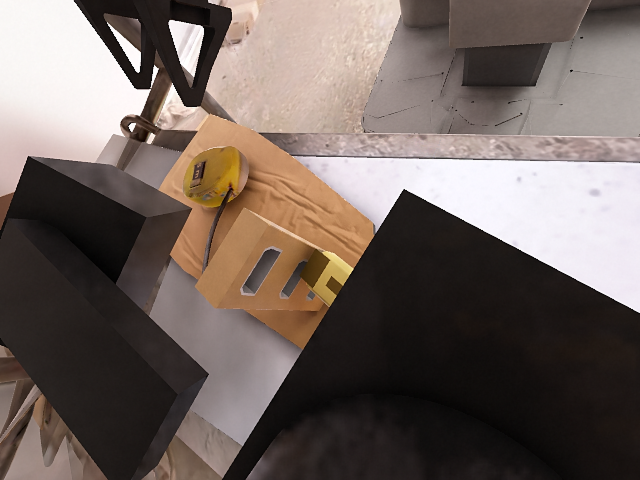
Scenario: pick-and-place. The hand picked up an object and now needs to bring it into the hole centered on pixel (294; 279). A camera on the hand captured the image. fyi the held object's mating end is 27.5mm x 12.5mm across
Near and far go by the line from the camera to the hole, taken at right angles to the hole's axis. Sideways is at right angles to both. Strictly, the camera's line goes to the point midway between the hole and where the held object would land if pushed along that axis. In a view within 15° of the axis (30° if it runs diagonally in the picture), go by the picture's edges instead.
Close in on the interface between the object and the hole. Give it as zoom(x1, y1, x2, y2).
zoom(240, 200, 350, 310)
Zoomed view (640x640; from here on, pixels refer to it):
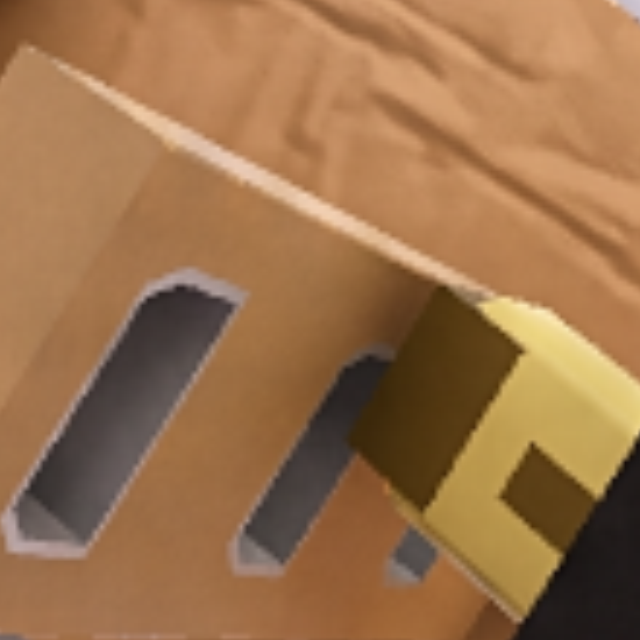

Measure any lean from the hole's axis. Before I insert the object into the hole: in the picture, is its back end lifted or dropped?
Dropped

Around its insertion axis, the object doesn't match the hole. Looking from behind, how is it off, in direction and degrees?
Counter-clockwise by 7°

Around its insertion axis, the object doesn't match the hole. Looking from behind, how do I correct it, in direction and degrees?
Clockwise by 7°

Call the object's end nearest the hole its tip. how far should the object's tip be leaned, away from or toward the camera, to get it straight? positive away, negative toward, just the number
-8°

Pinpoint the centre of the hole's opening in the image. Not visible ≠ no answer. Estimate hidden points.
[319, 461]

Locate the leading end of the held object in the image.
[425, 369]

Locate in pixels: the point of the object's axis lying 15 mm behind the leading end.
[507, 441]

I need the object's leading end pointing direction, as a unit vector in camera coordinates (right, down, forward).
[-0.63, -0.48, 0.61]

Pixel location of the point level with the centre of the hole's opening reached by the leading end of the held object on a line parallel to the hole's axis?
[398, 350]

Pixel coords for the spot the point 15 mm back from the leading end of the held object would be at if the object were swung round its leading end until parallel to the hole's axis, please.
[521, 437]

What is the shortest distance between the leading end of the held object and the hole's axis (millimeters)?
16.0 mm

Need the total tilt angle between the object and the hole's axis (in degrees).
10°
